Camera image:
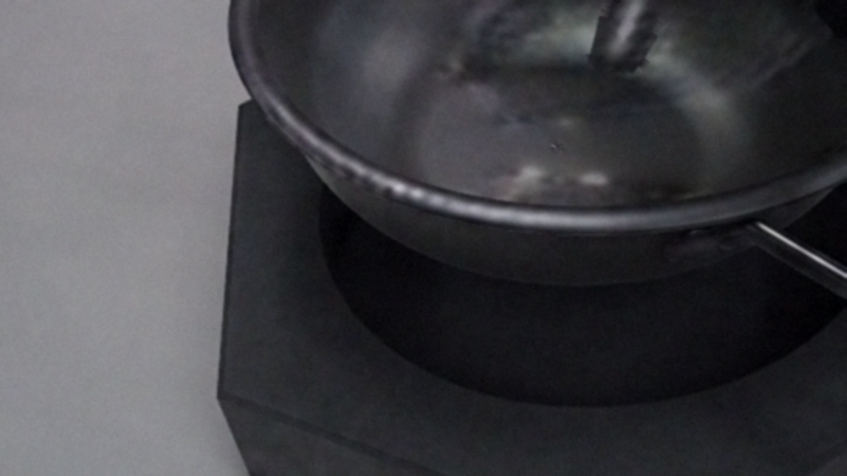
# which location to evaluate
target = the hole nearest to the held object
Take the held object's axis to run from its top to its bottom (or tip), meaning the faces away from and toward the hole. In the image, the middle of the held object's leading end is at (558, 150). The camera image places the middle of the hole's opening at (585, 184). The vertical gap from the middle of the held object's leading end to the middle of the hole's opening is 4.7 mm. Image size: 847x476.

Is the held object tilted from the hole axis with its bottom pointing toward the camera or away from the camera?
Toward

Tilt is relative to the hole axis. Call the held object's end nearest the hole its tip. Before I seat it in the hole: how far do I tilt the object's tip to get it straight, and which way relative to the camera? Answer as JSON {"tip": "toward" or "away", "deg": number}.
{"tip": "away", "deg": 3}

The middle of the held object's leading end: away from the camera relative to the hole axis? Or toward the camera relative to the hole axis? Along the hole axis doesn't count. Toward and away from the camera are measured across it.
Away

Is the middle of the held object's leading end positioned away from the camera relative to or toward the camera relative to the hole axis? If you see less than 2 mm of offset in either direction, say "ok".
Away

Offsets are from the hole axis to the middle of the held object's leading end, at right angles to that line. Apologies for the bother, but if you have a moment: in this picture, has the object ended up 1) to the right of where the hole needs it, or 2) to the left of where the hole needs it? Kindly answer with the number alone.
2

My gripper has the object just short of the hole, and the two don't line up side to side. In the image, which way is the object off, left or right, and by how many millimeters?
Left, 4.1 mm

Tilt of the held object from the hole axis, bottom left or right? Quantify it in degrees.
6° left

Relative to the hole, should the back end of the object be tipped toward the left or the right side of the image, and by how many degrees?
Toward the left side, 6 degrees

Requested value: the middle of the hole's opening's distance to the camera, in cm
19.7 cm

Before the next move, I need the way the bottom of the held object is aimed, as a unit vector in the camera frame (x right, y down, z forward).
[0.09, 0.68, 0.72]

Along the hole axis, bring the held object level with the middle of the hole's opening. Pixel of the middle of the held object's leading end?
(559, 172)
